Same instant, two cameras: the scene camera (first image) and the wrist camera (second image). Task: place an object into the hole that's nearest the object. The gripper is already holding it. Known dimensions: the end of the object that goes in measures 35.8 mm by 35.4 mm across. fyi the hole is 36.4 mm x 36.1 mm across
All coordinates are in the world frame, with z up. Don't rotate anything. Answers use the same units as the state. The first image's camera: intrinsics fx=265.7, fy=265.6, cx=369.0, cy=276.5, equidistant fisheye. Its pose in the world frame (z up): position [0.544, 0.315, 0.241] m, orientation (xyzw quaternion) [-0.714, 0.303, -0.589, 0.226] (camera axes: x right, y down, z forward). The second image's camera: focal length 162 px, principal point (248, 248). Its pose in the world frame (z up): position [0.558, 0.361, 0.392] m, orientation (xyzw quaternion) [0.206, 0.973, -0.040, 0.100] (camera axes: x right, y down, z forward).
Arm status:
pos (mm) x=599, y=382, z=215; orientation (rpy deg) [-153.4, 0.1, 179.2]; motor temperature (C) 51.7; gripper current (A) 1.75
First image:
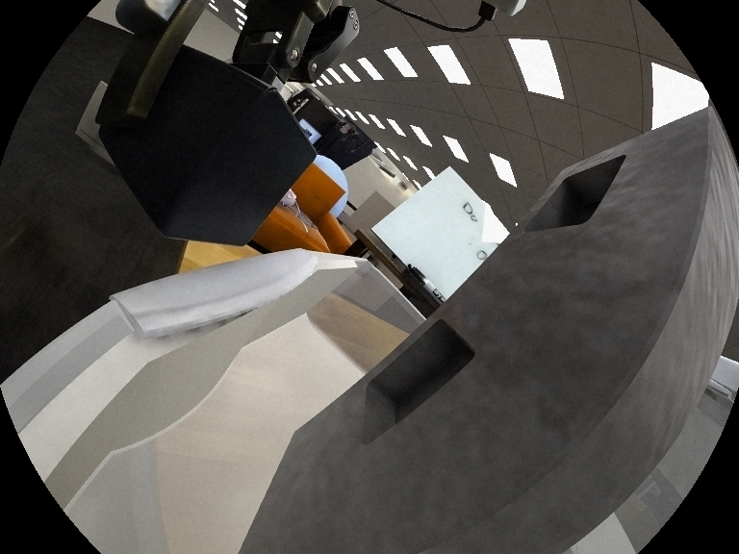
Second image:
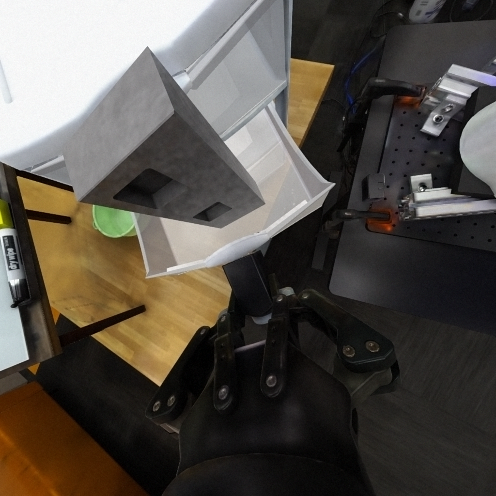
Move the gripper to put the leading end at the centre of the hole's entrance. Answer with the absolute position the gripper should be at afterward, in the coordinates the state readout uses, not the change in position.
x=613, y=320, z=205
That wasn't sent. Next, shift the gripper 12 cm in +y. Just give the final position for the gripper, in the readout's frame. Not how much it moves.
x=599, y=502, z=215
